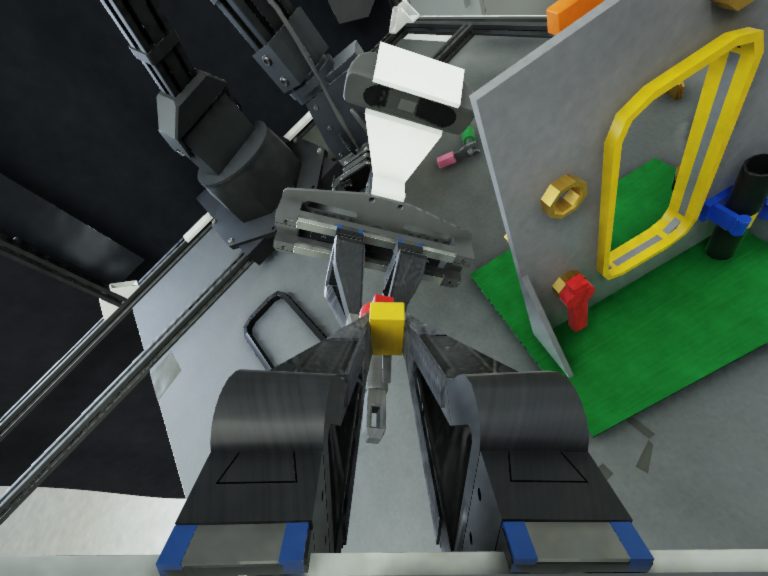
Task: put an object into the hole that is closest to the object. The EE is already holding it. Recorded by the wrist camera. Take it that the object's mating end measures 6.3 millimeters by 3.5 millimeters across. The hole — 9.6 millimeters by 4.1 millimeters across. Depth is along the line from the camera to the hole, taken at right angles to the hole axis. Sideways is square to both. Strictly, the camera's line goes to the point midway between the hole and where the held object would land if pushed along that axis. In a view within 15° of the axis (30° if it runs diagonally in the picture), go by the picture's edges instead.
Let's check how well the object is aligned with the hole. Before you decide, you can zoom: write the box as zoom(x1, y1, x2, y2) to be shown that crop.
zoom(310, 320, 440, 450)
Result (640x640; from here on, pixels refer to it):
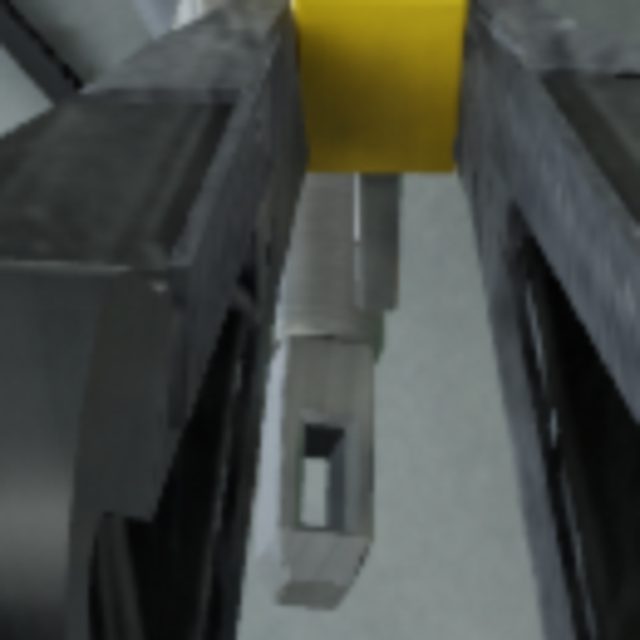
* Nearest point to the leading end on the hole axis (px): (374, 393)
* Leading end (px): (377, 294)
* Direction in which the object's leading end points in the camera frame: [0.00, 0.68, 0.73]

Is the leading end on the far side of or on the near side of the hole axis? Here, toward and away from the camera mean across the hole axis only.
Far side

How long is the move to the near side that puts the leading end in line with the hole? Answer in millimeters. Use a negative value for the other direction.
8.5
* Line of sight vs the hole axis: 27°

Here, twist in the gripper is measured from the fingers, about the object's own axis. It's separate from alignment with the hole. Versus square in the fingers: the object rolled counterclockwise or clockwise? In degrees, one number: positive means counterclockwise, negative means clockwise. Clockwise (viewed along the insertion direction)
-1
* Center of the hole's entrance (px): (327, 471)
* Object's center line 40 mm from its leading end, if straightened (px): (526, 29)
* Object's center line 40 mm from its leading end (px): (380, 22)
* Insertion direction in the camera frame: [-0.27, 0.66, 0.70]
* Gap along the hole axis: 16.1 mm

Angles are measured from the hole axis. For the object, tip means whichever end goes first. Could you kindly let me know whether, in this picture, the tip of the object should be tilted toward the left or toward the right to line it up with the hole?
The tip should be tilted toward the left.

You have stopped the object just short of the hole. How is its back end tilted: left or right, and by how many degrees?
Left, 13°

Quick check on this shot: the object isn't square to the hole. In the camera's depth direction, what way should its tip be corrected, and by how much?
Toward the camera, 8°
